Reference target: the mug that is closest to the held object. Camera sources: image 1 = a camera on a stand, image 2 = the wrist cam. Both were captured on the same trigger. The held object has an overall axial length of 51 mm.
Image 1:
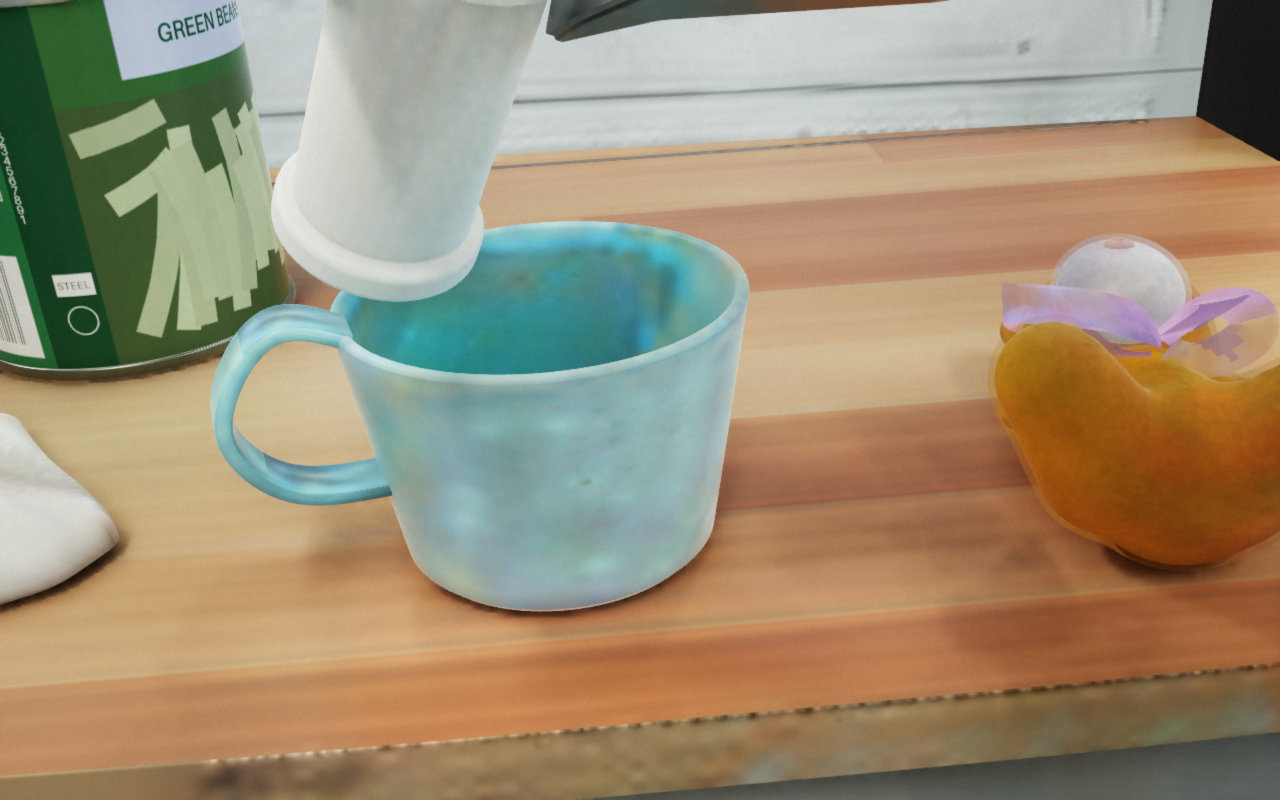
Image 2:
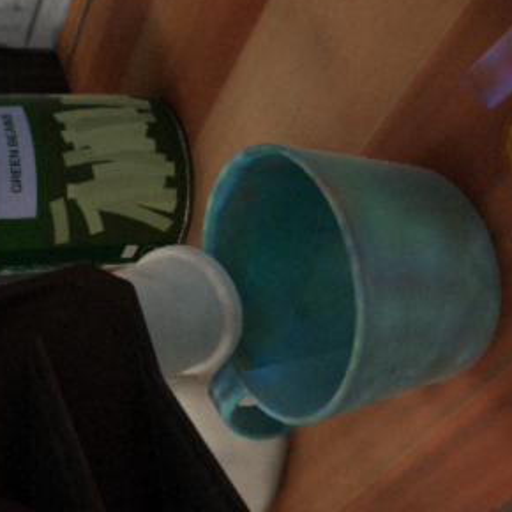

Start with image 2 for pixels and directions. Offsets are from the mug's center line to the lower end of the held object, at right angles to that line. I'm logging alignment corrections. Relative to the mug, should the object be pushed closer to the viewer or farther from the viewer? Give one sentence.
It should be pushed closer to the viewer.

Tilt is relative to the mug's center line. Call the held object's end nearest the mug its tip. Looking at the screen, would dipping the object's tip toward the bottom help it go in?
Yes

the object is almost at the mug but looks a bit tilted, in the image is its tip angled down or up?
its tip is angled up.

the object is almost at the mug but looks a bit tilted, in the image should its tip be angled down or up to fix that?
its tip should be angled down.

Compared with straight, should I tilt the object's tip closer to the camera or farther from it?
Closer to the camera.

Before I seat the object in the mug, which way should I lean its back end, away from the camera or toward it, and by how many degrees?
Away from the camera, by 30 degrees.

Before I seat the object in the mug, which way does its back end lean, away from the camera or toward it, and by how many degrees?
Toward the camera, by 30 degrees.

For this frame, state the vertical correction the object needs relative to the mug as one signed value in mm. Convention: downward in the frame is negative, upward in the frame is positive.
+4.5 mm

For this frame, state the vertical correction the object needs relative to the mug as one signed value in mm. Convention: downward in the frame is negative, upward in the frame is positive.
+4.5 mm
